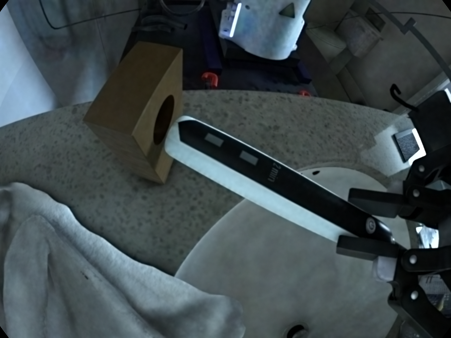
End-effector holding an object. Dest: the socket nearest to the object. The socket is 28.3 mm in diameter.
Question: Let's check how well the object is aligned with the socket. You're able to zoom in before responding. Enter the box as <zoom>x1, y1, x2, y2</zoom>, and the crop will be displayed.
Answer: <zoom>130, 20, 320, 210</zoom>
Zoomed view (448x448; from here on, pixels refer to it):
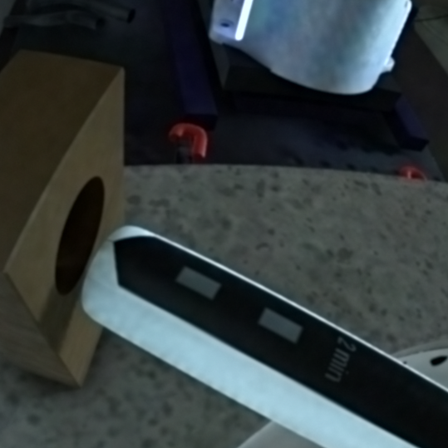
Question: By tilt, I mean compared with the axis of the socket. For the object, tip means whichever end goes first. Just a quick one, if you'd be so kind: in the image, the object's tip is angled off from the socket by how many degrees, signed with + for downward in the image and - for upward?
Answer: -8°
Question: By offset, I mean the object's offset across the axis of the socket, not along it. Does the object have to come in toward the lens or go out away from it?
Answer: in
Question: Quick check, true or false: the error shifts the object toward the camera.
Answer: False
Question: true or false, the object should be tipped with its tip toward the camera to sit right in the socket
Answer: true
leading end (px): (107, 269)
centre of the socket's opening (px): (81, 236)
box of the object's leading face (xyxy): [79, 223, 132, 313]
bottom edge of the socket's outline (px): (62, 297)
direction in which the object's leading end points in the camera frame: [-0.89, -0.46, 0.03]
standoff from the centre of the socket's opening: 7.2 mm
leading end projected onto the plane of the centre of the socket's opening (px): (78, 260)
